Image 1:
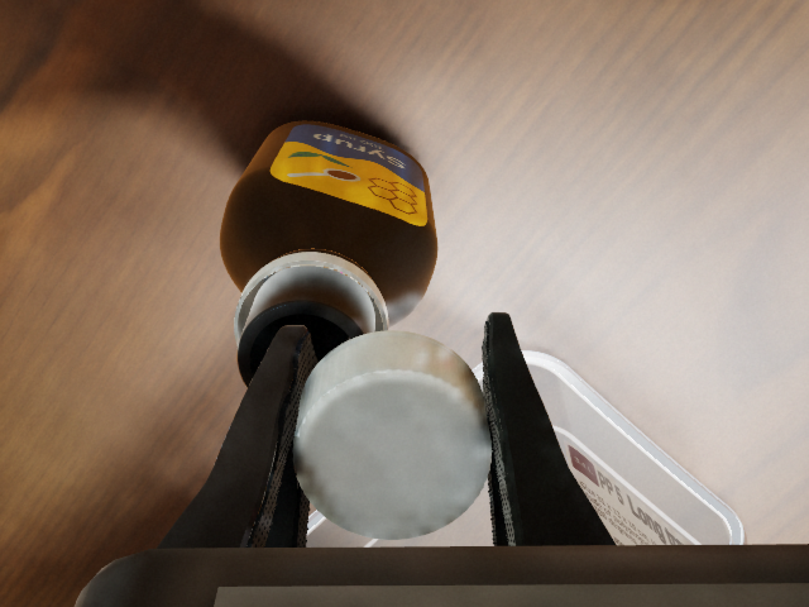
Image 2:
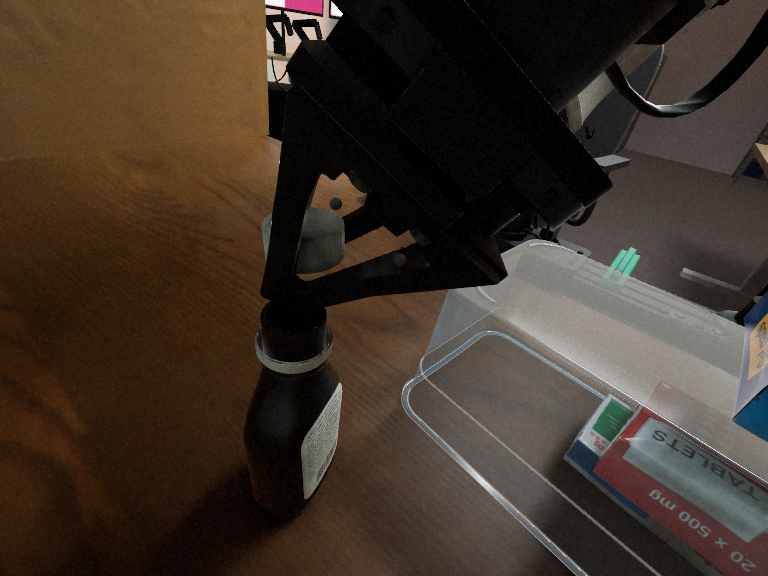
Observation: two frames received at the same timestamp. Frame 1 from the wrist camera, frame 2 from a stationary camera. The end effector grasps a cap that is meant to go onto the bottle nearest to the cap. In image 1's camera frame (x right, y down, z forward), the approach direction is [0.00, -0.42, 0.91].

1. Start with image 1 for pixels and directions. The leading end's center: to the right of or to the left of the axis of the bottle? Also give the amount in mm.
right, 16.1 mm

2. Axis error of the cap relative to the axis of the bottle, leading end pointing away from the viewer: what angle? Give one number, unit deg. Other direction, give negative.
+4

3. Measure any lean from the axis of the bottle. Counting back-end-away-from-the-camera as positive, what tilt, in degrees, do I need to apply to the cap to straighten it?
4 degrees
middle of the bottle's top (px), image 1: (304, 363)
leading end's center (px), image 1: (392, 415)
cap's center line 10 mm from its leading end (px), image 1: (392, 447)
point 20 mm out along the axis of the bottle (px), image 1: (291, 423)
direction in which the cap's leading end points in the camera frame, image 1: [-0.02, -0.36, 0.93]
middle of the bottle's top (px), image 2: (294, 312)
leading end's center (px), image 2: (305, 253)
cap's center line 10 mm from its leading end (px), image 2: (304, 230)
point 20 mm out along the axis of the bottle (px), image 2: (293, 268)
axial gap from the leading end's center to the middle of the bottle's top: 16.8 mm
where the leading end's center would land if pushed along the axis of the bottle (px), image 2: (305, 288)
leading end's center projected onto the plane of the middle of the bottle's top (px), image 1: (393, 365)
